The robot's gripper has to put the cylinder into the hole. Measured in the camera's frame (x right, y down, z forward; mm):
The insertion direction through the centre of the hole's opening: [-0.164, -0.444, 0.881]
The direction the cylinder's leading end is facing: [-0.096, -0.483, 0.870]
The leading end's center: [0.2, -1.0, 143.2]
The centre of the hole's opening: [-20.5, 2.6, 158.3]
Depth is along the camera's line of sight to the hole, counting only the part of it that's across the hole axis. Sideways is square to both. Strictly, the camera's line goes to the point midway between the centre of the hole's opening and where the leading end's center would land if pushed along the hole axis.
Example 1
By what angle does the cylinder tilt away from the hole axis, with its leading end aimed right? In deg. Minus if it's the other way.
+4

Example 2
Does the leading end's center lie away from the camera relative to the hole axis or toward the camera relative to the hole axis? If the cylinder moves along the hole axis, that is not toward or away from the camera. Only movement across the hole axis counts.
Toward

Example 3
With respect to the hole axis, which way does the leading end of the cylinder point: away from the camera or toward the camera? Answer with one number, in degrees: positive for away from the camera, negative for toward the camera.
-2

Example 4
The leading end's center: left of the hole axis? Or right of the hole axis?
Right
